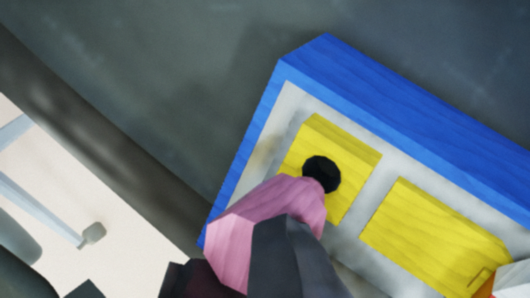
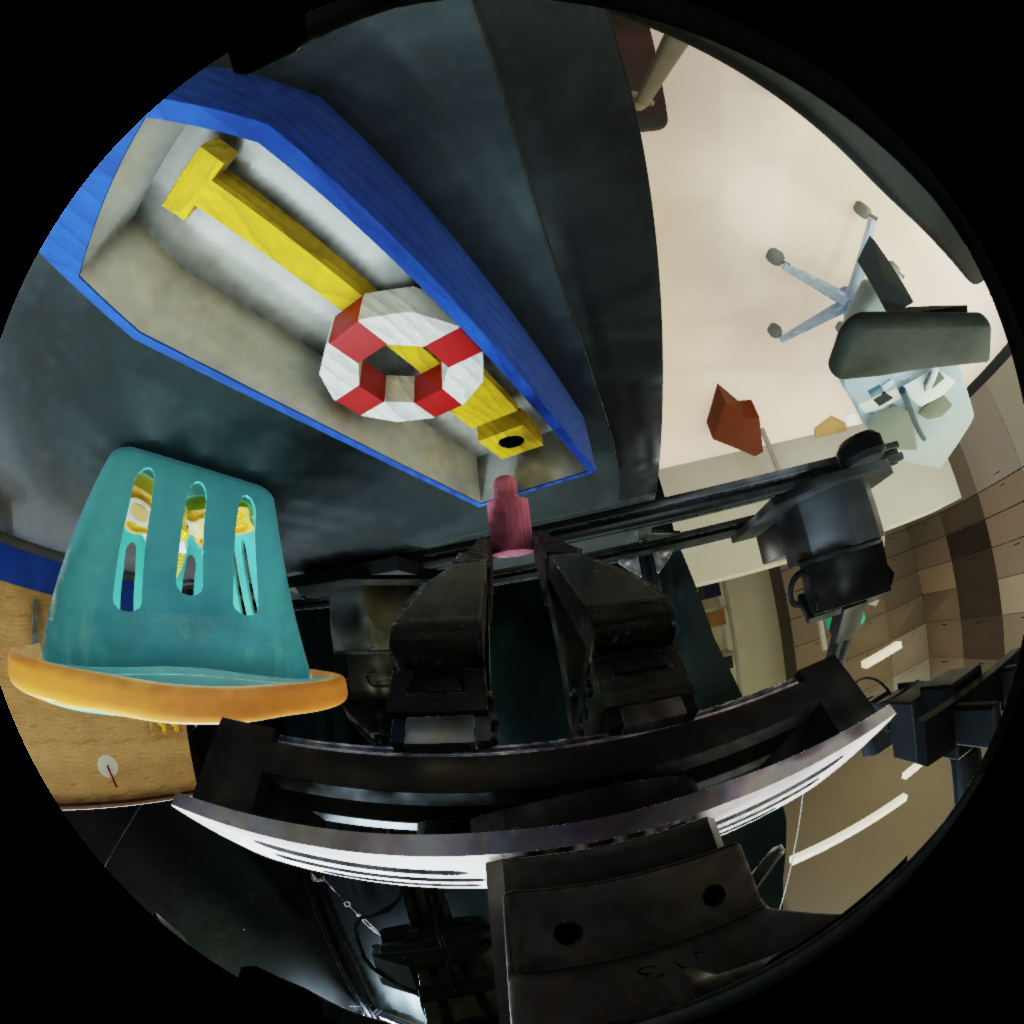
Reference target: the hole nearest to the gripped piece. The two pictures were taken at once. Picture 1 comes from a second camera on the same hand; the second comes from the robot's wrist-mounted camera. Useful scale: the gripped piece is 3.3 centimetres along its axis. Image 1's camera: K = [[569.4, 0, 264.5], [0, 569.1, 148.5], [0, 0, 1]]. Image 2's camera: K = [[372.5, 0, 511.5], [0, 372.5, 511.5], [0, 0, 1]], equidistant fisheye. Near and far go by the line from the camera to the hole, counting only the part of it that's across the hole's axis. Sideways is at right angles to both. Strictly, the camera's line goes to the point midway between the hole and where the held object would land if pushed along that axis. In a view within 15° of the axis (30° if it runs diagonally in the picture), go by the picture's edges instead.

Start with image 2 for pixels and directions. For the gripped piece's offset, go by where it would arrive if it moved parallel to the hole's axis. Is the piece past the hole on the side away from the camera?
Yes
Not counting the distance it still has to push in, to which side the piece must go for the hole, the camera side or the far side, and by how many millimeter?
To the camera side, 1 mm.
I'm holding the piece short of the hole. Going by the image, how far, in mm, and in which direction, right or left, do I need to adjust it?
5 mm, right
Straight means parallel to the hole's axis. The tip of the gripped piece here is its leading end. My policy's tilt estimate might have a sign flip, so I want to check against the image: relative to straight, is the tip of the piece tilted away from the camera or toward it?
The tip is tilted toward the camera.
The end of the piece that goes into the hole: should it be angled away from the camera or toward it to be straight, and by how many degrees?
Away from the camera, 3°
